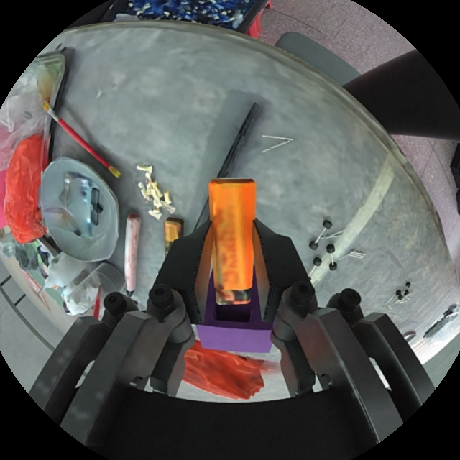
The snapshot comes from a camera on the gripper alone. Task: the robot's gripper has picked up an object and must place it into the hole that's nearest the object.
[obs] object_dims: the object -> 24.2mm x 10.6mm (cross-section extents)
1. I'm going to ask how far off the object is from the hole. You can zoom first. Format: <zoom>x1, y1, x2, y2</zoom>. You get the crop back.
<zoom>140, 170, 330, 360</zoom>
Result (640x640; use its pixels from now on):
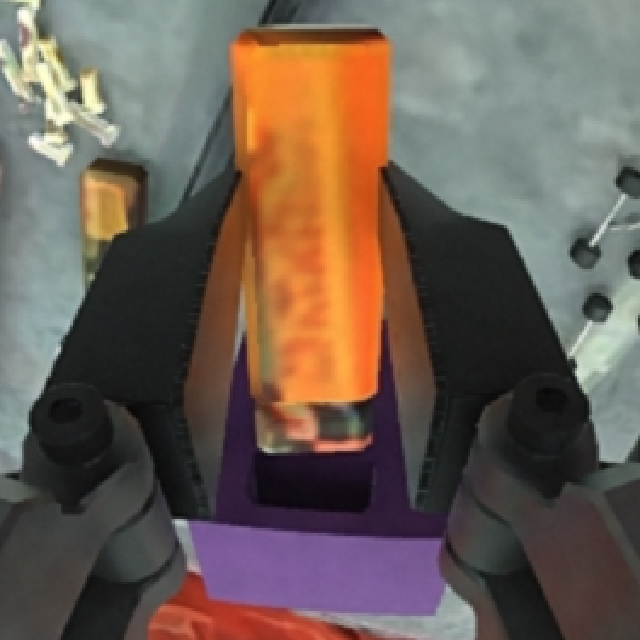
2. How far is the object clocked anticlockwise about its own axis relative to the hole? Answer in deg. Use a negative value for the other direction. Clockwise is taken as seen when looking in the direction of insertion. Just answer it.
8
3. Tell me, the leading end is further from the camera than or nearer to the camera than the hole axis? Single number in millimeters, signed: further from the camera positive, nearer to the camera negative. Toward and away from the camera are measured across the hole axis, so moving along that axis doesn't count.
0
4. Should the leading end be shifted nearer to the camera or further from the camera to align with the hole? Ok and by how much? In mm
0 mm
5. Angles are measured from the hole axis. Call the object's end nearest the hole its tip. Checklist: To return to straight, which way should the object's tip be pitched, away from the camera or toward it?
The tip should be pitched 6° away from the camera.
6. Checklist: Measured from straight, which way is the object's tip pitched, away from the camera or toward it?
The tip is pitched 6° toward the camera.
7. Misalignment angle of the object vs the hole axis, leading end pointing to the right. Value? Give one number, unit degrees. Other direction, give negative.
0
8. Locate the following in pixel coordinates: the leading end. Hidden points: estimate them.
(313, 441)
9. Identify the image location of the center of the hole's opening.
(310, 483)
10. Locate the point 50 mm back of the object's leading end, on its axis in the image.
(312, 220)
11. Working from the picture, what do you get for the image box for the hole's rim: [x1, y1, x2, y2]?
[245, 453, 374, 512]
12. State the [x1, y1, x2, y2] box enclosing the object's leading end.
[260, 424, 367, 457]
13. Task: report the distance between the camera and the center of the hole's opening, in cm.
14.0 cm
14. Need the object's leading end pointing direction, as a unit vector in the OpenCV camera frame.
[0.01, 0.94, 0.35]
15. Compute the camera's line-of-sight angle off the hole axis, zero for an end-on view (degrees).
37°
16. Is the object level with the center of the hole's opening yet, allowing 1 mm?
No
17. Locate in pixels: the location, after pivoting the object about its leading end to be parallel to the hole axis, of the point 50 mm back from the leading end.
(313, 233)
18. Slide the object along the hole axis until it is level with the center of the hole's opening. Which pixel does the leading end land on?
(313, 481)
